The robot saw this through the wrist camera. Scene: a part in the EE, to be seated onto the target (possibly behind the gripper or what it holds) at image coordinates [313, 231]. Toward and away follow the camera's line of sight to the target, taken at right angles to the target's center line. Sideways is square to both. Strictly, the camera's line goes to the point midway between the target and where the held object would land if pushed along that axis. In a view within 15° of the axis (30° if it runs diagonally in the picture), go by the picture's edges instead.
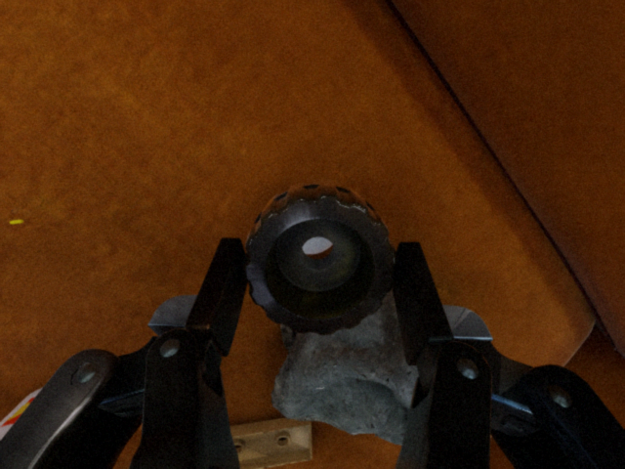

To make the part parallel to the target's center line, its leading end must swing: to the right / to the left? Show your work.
Leading end at (317, 243)
30 mm back along its center line: (320, 270)
If it were straight, that would be at (328, 270)
The difference has a component of 8.1 px to the left
At about 2.65 px/mm, that's 8.1 / 2.65 = 3.1 mm
Its rear end leans asin(3.1 / 30) = 6° that way, so its leading end points to the right
So: left

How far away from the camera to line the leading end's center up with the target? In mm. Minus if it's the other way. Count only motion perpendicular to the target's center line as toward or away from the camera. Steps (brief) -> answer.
Leading end at (317, 243), target at (313, 231)
Gap along the axis ≈ 8.7 mm
Pushed straight on, it lands at (315, 238)
Its miss has a component of 7.1 px further from the camera
Scale that way ≈ 1.83 px/mm
Offset = 7.1 / 1.83 = 3.9 mm
So: -3.9
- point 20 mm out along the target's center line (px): (319, 243)
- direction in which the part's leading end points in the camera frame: [-0.01, -0.30, 0.95]
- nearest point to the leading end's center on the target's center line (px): (316, 236)
